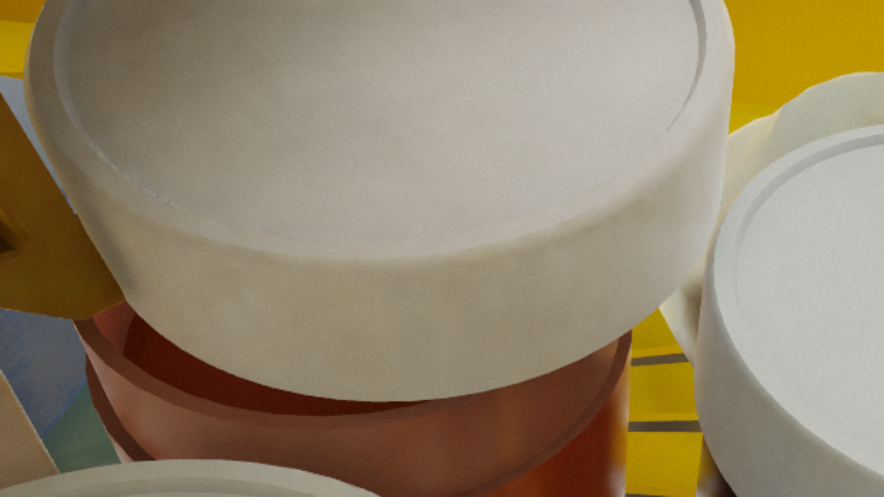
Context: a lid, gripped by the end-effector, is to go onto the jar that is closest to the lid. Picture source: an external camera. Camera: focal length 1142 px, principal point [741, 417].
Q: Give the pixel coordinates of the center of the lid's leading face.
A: [421, 163]
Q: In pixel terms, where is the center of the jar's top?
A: [356, 227]
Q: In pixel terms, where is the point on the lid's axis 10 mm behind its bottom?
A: [404, 70]
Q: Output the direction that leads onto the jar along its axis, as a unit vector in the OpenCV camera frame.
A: [-0.10, 0.66, 0.75]
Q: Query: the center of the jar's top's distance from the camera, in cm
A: 11.1 cm
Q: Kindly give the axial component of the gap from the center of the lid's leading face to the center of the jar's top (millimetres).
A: 5.2
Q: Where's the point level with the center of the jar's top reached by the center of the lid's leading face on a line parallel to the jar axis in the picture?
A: [427, 208]
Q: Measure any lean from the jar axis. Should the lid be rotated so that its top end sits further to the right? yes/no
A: yes
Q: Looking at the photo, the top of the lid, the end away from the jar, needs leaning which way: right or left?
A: right
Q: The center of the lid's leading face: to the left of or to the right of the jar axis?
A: Right
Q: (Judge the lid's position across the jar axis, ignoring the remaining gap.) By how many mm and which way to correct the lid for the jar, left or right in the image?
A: 6.5 mm left
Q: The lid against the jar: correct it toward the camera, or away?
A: toward the camera
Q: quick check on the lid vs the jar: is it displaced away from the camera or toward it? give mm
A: away from the camera, 1.6 mm
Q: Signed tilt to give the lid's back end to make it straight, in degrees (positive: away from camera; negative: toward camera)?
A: +4°
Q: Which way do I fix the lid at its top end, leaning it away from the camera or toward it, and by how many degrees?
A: Away from the camera, 4°
